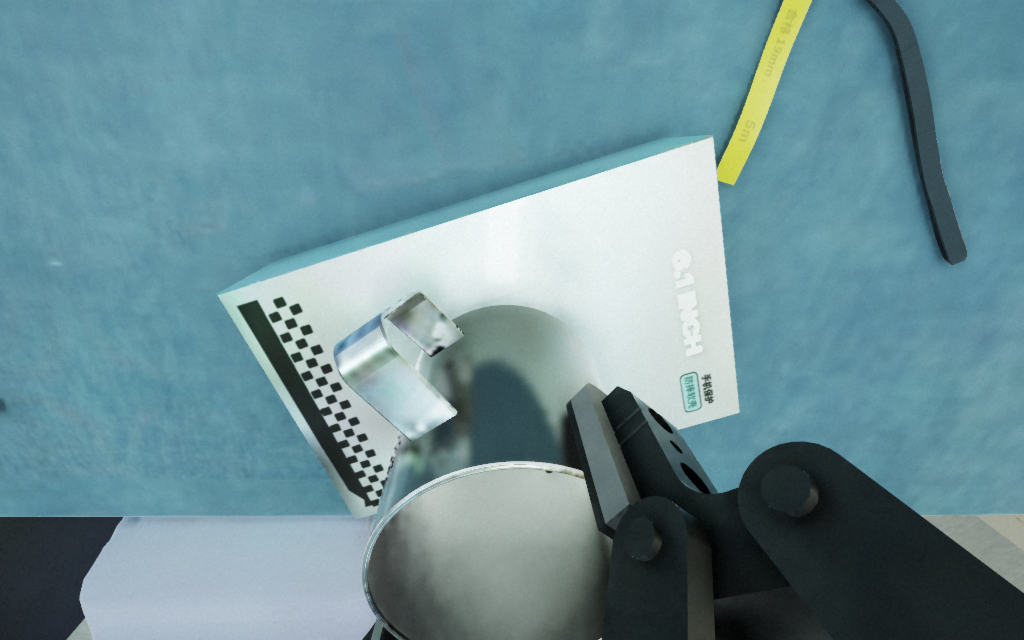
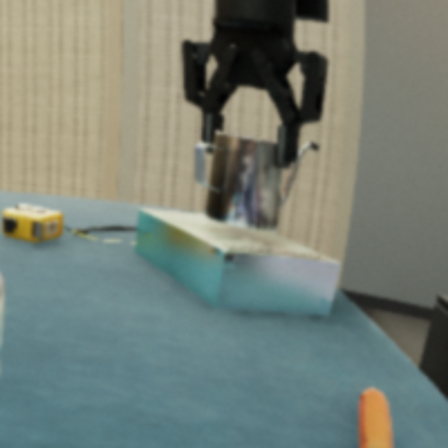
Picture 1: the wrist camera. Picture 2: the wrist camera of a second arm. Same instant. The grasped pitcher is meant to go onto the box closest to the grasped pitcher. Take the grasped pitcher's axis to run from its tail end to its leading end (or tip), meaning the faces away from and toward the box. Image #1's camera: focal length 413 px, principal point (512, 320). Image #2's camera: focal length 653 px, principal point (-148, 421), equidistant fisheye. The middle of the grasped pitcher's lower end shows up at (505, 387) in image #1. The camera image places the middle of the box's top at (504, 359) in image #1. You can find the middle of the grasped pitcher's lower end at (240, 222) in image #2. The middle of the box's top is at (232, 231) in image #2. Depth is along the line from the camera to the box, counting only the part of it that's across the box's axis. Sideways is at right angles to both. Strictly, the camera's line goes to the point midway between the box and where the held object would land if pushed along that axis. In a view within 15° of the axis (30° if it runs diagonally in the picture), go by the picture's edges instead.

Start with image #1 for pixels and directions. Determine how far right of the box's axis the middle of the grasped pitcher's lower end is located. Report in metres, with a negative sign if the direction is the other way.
-0.0007
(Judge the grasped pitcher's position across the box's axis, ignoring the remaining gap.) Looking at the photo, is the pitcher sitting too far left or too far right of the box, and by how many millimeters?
Too far left, 0.7 mm
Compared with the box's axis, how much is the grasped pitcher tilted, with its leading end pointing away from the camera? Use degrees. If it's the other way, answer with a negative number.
0
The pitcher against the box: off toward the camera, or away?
away
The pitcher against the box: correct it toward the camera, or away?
toward the camera
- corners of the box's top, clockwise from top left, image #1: (213, 294), (714, 133), (742, 413), (354, 521)
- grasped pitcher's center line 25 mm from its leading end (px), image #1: (507, 427)
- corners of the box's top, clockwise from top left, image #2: (138, 208), (237, 217), (341, 263), (225, 251)
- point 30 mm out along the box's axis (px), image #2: (236, 199)
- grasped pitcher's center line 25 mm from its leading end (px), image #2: (244, 195)
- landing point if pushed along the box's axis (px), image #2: (239, 232)
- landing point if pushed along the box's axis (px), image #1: (504, 374)
